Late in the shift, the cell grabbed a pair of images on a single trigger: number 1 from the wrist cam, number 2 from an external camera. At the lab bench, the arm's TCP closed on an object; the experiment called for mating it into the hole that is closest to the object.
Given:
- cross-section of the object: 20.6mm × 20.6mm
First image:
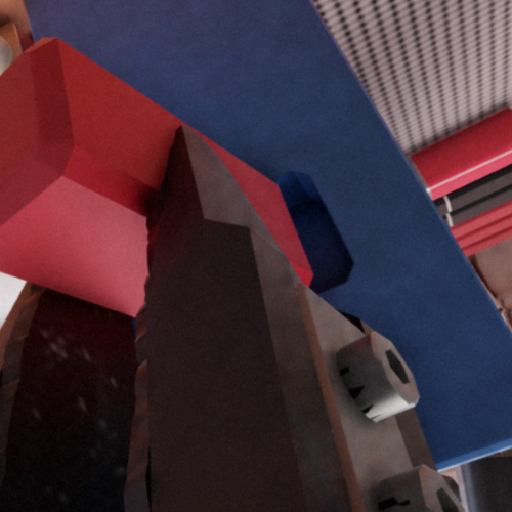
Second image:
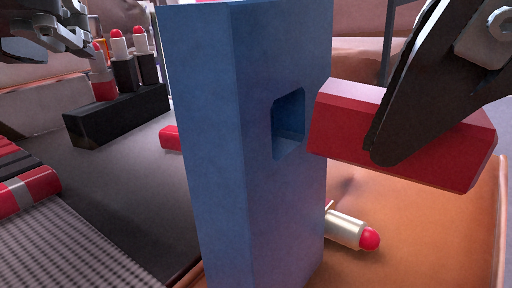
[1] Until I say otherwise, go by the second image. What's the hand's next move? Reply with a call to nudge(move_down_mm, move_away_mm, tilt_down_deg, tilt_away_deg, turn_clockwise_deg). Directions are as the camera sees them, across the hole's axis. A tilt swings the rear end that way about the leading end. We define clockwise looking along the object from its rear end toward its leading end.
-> nudge(4.9, -2.4, -3, -17, -1)
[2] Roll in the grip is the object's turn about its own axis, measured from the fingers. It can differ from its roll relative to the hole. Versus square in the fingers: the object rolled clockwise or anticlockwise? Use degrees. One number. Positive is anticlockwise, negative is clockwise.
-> -2
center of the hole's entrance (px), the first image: (270, 245)
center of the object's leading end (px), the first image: (239, 261)
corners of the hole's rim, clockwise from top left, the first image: (193, 219), (304, 163), (360, 275), (236, 330)
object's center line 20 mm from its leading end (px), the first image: (152, 218)
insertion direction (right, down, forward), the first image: [0.45, 0.33, 0.83]
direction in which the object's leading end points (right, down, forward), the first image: [0.68, 0.34, 0.64]
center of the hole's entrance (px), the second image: (289, 123)
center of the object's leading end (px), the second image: (318, 114)
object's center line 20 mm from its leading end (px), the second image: (382, 129)
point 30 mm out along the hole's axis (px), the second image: (380, 143)
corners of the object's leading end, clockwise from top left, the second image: (330, 75), (319, 129), (304, 155), (316, 93)
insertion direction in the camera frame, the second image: [-0.79, -0.22, 0.57]
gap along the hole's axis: 8.4 mm
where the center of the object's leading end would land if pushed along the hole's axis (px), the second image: (295, 110)
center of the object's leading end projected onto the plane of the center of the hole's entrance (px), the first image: (255, 274)
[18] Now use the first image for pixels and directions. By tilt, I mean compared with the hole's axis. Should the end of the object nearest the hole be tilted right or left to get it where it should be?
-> left
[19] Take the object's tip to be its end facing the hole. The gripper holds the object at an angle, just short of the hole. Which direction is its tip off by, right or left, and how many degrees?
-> Right, 17 degrees
